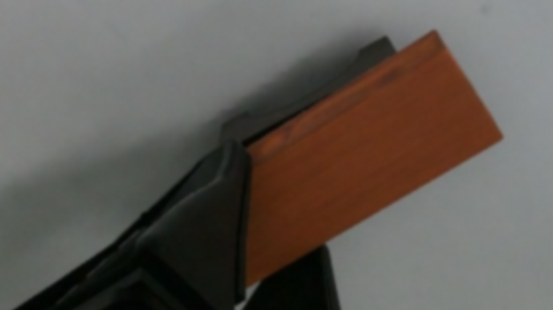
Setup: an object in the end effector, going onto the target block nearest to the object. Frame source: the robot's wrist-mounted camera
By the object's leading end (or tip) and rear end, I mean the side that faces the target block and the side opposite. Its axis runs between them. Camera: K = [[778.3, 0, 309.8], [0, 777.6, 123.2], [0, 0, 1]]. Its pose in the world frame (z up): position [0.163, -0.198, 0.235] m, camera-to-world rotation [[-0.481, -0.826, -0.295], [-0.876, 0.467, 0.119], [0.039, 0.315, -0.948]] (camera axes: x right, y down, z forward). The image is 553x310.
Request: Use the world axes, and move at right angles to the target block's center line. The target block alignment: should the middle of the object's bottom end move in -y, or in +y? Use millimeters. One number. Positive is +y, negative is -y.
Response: -2.2

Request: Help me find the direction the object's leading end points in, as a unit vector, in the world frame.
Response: [0.14, -0.07, -0.99]

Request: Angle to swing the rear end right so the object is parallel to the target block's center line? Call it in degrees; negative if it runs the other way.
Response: +1

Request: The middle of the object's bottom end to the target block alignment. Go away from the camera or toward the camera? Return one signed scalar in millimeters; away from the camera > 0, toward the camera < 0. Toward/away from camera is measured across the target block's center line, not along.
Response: +2.6

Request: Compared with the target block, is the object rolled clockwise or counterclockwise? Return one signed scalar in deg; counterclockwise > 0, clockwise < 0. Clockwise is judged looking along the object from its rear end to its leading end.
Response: +6

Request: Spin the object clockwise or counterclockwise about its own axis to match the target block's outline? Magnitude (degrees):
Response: Clockwise, 6°

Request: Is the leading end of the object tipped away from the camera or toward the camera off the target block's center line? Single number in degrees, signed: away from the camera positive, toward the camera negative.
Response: -9

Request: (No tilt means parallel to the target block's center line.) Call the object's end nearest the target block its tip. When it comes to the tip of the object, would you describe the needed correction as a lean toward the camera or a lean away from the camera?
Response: Away

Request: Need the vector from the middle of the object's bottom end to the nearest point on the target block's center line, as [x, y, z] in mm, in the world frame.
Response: [-3.6, -2.2, 0.0]

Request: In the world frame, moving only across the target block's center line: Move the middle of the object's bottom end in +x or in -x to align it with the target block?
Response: -x
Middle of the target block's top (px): [330, 150]
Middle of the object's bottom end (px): [319, 159]
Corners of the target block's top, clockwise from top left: [211, 156], [401, 55], [448, 145], [264, 240]
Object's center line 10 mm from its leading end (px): [321, 179]
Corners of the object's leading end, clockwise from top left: [155, 204], [434, 27], [490, 112], [220, 273]
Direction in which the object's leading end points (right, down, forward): [-0.04, -0.46, 0.89]
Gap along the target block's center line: 12.1 mm
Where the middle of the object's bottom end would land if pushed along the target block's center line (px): [317, 144]
